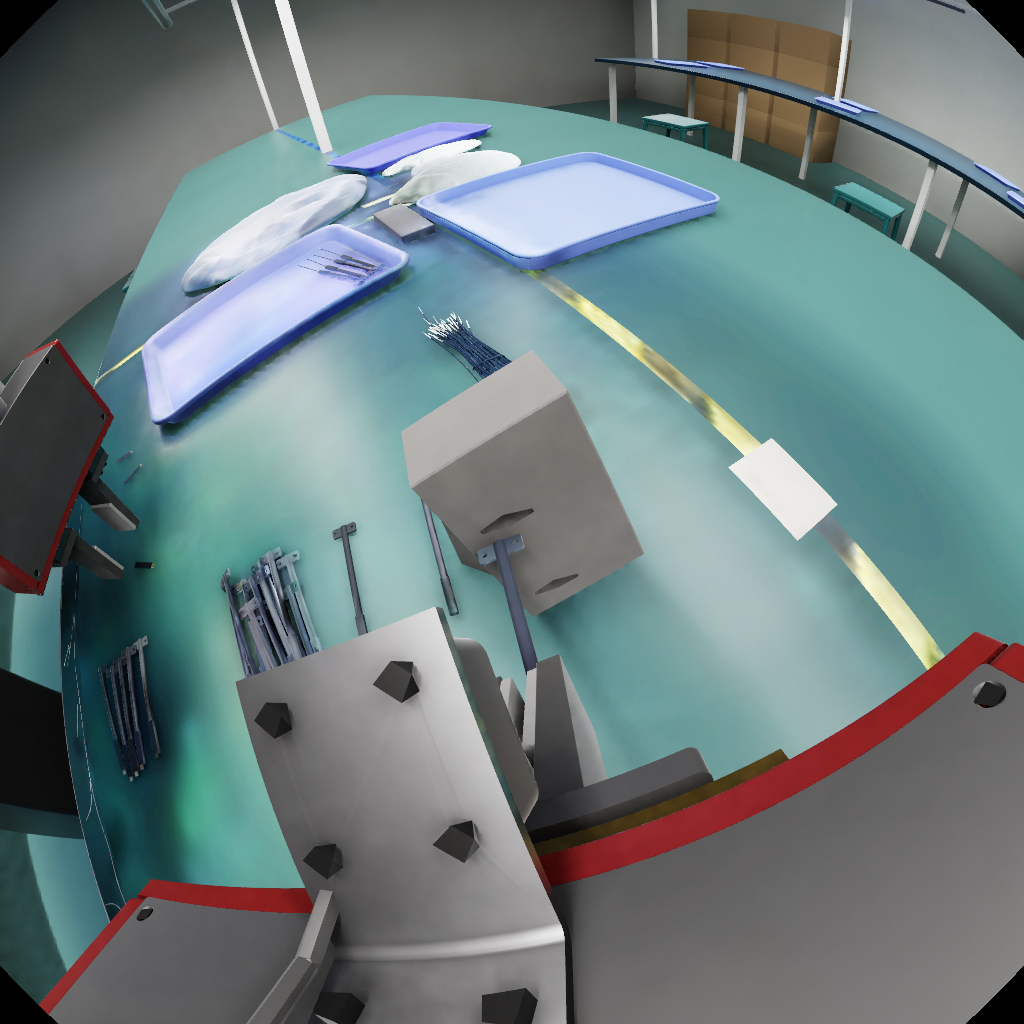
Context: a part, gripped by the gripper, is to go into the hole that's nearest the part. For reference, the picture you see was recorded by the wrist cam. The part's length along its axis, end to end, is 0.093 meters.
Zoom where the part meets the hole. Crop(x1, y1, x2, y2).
crop(380, 450, 630, 700)
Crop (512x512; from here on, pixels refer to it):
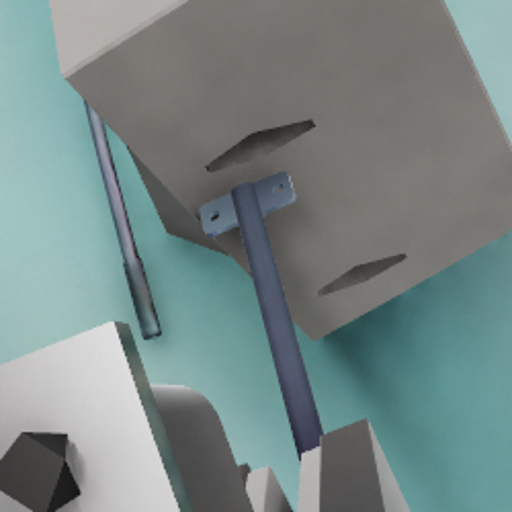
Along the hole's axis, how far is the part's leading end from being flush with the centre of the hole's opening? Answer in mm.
2.4 mm
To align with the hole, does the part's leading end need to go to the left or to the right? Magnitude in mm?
5.8 mm right
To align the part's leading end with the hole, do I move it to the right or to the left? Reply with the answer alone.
right
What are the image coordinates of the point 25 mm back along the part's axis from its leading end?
[269, 292]
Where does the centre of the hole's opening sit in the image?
[259, 144]
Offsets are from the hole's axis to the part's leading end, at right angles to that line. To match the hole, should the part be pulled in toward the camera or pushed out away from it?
Pulled in
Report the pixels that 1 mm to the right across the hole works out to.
5.4
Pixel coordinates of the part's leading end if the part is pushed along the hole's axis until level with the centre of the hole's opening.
[239, 180]
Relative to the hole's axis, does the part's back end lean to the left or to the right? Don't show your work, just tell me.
left
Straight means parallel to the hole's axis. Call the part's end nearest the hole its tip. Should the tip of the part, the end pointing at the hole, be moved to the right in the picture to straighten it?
No
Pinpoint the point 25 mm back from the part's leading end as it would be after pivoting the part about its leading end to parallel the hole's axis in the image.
[278, 288]
